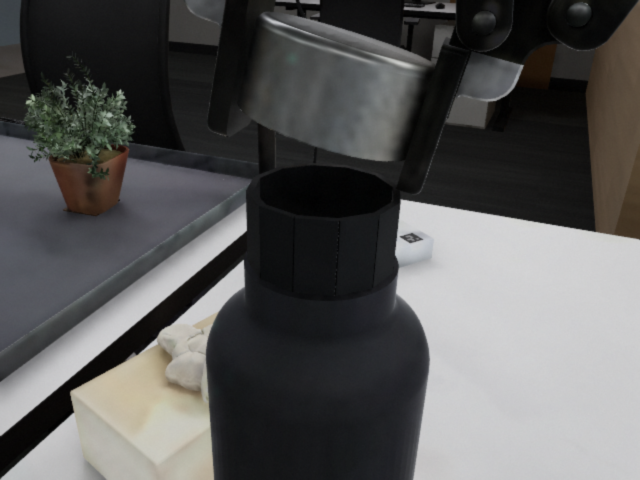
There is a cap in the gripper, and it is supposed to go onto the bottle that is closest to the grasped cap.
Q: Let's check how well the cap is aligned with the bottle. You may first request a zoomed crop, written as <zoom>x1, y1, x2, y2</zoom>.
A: <zoom>140, 0, 450, 310</zoom>
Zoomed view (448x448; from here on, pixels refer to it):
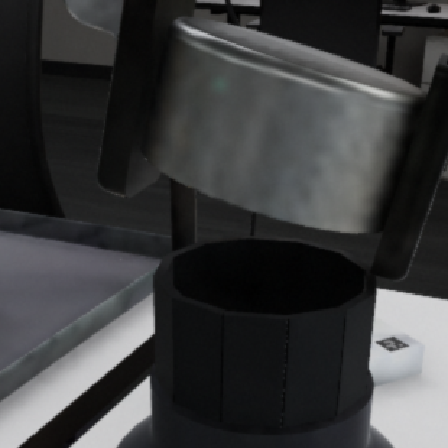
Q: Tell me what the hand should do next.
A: Swing the cap's rear end 14° left and 2° to the near side, pivoting on its leading end. Move the cap 3.8 mm to the near side. Then guide it straight on.
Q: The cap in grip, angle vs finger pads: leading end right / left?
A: left
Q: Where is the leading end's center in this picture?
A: (269, 182)
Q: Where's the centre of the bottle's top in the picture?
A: (266, 272)
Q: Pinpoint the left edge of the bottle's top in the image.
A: (154, 268)
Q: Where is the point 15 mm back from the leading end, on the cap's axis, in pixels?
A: (292, 105)
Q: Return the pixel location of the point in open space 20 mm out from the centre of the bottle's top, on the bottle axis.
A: (269, 171)
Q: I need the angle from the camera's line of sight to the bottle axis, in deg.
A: 69
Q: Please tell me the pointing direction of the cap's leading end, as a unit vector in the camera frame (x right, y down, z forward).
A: [-0.28, 0.88, 0.40]
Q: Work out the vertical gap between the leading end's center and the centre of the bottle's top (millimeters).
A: 16.8
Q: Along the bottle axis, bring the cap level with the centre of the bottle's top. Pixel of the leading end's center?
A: (266, 264)
